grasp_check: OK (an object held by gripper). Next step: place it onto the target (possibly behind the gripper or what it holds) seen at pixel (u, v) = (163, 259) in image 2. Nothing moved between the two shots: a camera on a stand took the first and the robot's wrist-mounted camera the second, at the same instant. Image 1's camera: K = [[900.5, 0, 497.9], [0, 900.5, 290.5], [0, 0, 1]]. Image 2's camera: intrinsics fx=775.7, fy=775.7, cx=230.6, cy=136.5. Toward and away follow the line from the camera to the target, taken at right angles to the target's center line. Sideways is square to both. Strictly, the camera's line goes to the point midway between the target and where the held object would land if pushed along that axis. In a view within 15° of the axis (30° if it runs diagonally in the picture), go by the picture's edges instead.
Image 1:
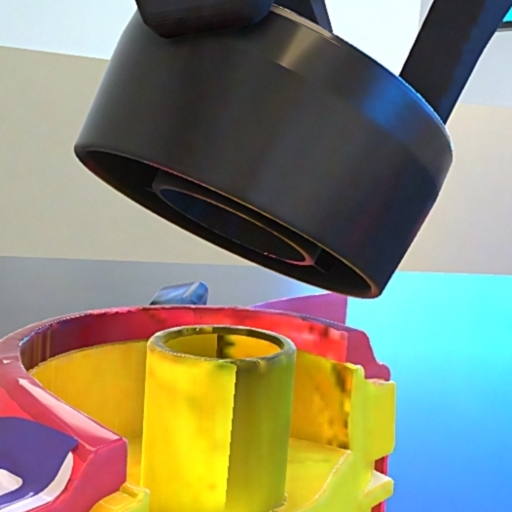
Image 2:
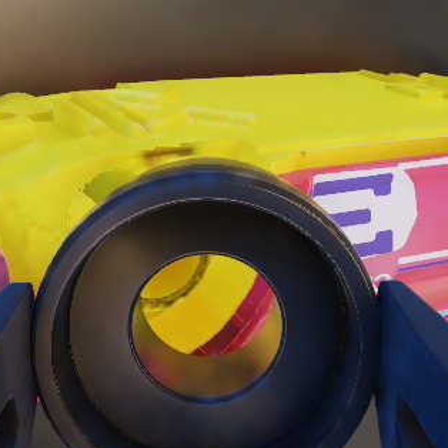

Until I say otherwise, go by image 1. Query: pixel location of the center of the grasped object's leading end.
(232,230)
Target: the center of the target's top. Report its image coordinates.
(223,341)
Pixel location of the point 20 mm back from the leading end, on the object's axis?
(295,105)
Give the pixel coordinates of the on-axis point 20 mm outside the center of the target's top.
(233,200)
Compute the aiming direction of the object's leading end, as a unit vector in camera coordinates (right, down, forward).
[-0.38, 0.90, -0.22]
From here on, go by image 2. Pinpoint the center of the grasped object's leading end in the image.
(207,292)
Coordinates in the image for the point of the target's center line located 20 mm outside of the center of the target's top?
(215,306)
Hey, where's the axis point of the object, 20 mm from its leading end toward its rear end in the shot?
(207,341)
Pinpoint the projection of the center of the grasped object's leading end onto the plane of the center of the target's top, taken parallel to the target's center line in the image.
(166,255)
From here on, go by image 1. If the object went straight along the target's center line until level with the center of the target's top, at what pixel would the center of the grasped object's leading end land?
(225,343)
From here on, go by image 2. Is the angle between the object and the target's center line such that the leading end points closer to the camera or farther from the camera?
Farther
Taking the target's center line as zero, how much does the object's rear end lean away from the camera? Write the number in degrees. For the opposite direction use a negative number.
-24
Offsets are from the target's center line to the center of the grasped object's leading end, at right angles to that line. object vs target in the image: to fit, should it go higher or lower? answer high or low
low
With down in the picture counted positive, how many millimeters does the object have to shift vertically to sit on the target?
0.8 mm
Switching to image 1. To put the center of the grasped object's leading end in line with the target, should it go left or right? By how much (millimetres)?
Left, 0.2 mm
